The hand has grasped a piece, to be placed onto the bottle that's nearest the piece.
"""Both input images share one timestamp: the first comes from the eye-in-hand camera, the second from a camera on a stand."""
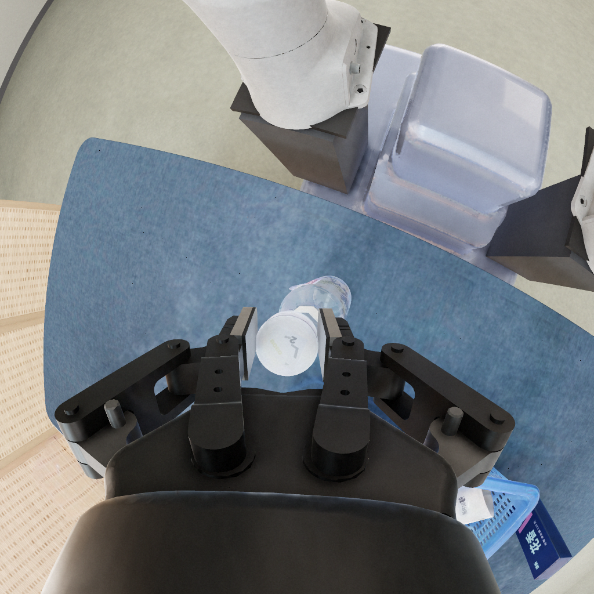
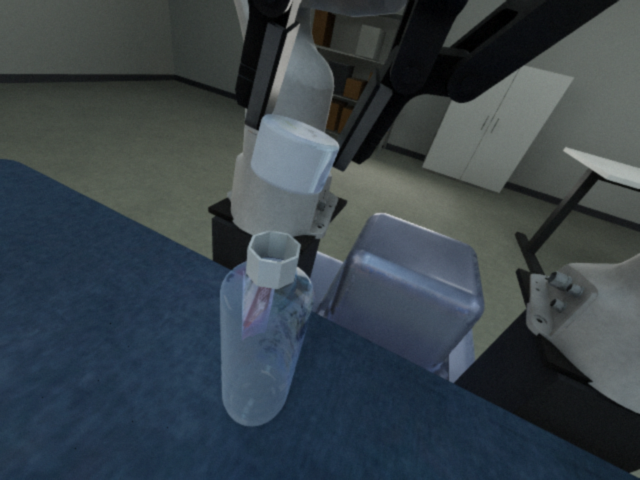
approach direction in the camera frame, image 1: [0.22, -0.13, 0.97]

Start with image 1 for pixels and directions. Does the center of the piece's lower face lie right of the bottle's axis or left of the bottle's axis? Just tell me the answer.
right
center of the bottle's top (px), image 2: [274, 245]

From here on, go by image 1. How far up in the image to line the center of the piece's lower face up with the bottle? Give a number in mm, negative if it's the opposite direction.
-3

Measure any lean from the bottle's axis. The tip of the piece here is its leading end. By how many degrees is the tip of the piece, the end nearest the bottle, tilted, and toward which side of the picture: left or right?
9° to the left

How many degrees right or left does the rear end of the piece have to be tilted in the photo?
9° left.
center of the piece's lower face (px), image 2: [287, 177]
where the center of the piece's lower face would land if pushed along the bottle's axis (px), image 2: [277, 242]

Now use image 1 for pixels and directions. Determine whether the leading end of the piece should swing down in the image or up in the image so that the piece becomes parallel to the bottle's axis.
up

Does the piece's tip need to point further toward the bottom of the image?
No
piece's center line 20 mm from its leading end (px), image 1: [286, 345]
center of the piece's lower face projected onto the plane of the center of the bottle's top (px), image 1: [302, 324]
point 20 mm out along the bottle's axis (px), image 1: [295, 335]
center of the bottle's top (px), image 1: [301, 328]
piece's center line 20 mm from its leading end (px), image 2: [301, 133]
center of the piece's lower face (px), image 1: [289, 338]

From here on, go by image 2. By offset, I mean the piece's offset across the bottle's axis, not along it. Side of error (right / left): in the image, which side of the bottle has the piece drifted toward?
Right

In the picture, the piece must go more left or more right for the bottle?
More left
